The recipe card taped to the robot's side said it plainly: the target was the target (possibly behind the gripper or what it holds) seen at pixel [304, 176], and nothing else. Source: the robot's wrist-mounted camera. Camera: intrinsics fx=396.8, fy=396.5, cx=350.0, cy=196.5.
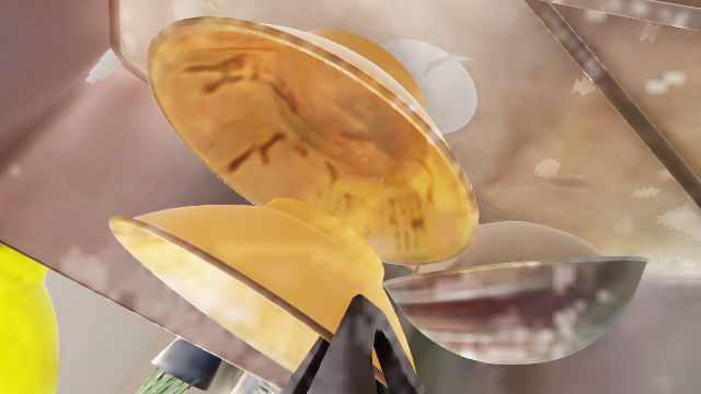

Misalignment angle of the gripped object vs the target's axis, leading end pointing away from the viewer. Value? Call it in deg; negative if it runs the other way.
+3
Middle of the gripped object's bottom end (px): (323, 243)
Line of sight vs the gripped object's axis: 69°
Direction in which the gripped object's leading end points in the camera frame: [0.49, -0.73, 0.48]
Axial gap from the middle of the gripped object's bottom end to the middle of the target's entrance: 30.6 mm
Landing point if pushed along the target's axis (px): (347, 200)
